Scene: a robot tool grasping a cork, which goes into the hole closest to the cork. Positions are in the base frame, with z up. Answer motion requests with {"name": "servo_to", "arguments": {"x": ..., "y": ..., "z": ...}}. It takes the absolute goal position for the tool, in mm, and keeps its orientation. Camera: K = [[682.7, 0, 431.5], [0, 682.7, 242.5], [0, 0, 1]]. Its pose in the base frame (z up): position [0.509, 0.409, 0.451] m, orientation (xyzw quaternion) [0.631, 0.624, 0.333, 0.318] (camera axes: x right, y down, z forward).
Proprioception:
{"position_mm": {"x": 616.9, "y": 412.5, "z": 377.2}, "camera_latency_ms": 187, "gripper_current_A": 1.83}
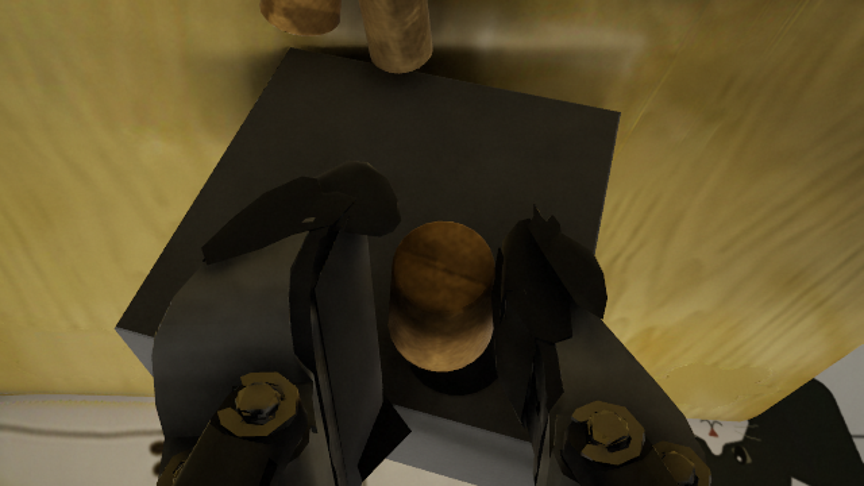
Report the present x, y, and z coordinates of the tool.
{"x": 616.9, "y": 412.5, "z": 377.2}
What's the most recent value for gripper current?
1.83 A
